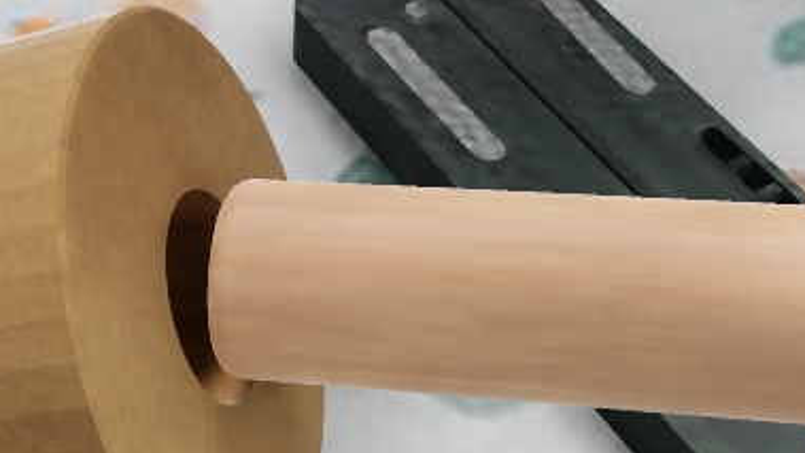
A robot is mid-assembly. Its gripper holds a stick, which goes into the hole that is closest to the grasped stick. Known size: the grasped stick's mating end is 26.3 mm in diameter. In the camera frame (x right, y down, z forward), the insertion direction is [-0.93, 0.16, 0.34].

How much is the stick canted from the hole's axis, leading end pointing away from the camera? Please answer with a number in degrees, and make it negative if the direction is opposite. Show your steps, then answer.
If it were straight, the stick would be seen about 67° from end-on
It's seen about 77° from end-on
Its tail end leans 77 - 67 = 10° farther from the camera, so its leading end points closer to the camera
Answer: -10
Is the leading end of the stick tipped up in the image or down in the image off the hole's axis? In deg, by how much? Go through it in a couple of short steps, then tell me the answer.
Leading end at (227, 277)
50 mm back along its center line: (615, 302)
If it were straight, that would be at (606, 206)
The difference has a component of 97.7 px down in the image
At about 8.18 px/mm, that's 97.7 / 8.18 = 11.9 mm
Its tail end leans asin(11.9 / 50) = 14° that way, so its leading end points up in the image
Answer: 14 degrees up
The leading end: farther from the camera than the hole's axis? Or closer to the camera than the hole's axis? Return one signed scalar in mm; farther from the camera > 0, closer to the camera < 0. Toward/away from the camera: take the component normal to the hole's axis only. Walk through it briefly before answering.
Leading end at (227, 277), hole at (216, 296)
Gap along the axis ≈ 3.1 mm
Pushed straight in, it lands at (206, 281)
Its miss has a component of 7.7 px closer to the camera
Scale that way ≈ 3.08 px/mm
Offset = 7.7 / 3.08 = 2.5 mm
Answer: -2.5
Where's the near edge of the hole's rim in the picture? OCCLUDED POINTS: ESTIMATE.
(169, 305)
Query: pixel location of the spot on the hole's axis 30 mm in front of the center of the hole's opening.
(430, 257)
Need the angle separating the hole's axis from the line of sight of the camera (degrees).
66
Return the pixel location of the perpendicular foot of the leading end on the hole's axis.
(237, 292)
